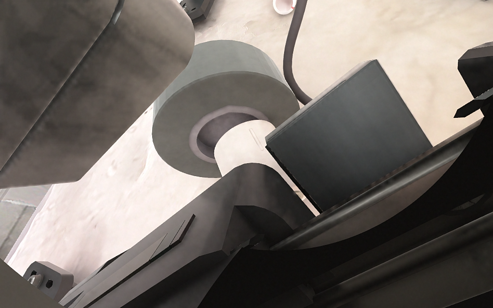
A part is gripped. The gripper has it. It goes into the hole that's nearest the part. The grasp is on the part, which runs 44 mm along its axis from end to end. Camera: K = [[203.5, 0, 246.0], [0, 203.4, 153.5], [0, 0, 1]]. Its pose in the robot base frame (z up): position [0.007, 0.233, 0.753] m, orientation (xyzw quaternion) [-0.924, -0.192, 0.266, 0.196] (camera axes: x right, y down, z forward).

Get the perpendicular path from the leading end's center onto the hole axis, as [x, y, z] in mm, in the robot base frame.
[-4.8, -4.8, 3.8]
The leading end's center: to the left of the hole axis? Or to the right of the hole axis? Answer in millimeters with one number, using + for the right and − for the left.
7.6
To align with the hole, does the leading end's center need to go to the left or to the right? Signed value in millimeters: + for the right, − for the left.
-7.6
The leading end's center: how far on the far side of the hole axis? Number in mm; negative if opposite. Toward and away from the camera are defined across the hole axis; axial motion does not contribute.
1.6
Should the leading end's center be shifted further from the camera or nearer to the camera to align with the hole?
Nearer
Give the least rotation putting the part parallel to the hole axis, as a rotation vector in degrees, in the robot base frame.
[-4, -4, -8]
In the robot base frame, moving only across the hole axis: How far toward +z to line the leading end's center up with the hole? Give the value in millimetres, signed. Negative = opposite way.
3.8
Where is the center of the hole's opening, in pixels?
(231, 139)
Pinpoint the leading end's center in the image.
(245, 144)
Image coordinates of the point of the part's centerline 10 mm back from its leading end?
(252, 156)
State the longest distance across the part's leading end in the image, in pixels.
67 px
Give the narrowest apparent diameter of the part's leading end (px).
38 px
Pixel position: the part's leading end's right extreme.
(275, 131)
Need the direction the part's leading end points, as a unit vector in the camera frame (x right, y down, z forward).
[-0.39, -0.76, 0.53]
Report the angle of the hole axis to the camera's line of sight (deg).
49.0°
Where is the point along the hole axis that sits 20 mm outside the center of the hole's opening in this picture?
(238, 164)
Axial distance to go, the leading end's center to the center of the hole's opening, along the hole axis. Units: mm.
5.6 mm
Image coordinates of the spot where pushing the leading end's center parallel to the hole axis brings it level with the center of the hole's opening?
(243, 137)
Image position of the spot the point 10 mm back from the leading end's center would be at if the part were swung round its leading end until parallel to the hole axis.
(249, 156)
